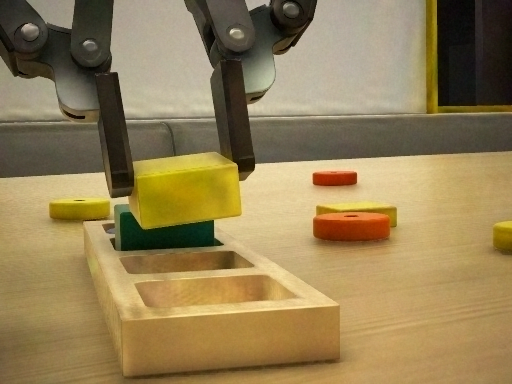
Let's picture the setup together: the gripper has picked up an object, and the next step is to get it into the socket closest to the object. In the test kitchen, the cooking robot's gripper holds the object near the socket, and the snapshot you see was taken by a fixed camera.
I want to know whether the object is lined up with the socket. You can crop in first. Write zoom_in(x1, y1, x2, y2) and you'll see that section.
zoom_in(70, 70, 340, 340)
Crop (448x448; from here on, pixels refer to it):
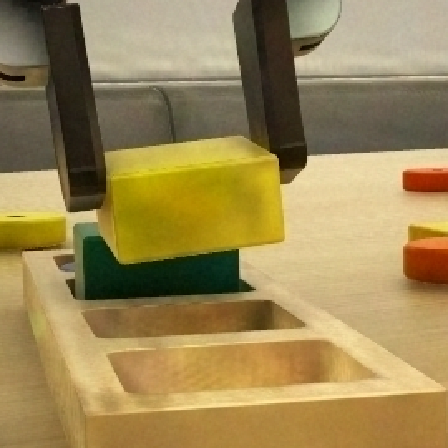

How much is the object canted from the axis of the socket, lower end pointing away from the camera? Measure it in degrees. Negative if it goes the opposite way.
6

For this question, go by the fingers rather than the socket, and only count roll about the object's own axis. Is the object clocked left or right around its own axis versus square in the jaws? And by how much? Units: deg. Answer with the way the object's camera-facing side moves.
right, 1°

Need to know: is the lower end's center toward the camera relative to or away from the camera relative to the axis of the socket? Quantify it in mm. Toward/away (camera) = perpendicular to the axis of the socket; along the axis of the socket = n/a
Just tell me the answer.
away, 0.4 mm

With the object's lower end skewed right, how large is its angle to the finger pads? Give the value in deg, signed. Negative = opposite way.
0

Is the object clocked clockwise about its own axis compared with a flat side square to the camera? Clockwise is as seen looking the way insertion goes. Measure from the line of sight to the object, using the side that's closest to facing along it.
no

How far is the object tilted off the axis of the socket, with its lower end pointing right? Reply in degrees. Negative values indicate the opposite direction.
4

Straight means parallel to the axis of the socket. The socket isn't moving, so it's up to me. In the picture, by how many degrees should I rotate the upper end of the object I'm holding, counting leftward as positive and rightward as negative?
-4°
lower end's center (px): [189, 239]
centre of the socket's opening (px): [189, 317]
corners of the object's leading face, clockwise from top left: [98, 235], [251, 214], [287, 243], [119, 266]
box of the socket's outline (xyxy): [79, 298, 311, 339]
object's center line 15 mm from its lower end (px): [181, 163]
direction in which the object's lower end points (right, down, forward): [0.09, 0.98, 0.18]
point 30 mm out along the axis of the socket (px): [185, 164]
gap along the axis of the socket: 15.4 mm
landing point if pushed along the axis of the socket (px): [191, 317]
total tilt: 7°
